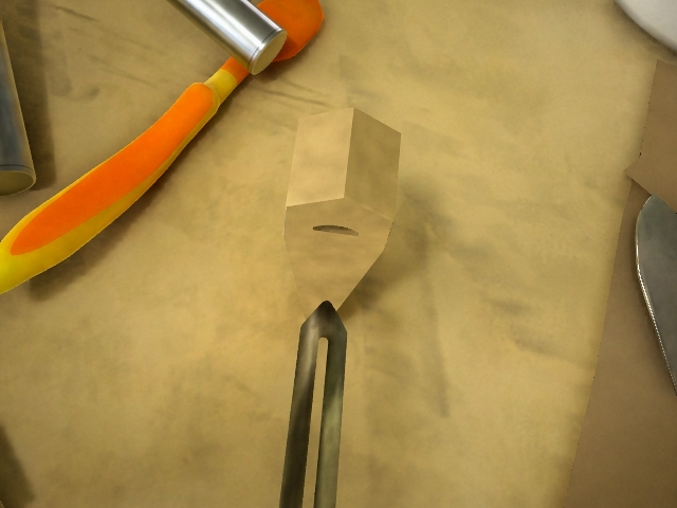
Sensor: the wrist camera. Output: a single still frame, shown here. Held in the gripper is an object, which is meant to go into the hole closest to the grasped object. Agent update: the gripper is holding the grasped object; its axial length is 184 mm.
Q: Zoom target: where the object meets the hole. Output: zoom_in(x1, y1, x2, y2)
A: zoom_in(170, 110, 480, 420)
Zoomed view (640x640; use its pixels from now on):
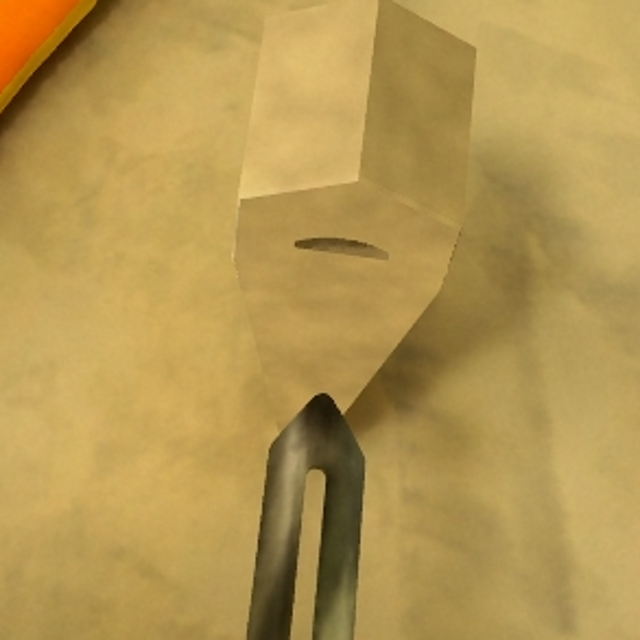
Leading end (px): (323, 395)
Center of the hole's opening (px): (343, 246)
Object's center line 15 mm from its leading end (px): (309, 518)
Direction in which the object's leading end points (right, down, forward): [0.08, -0.75, 0.65]
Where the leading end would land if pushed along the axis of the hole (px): (341, 247)

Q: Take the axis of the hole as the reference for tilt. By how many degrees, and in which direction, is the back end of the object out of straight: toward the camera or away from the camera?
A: 12.5°, toward the camera

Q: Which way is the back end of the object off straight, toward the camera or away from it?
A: Toward the camera, by 12.5°.
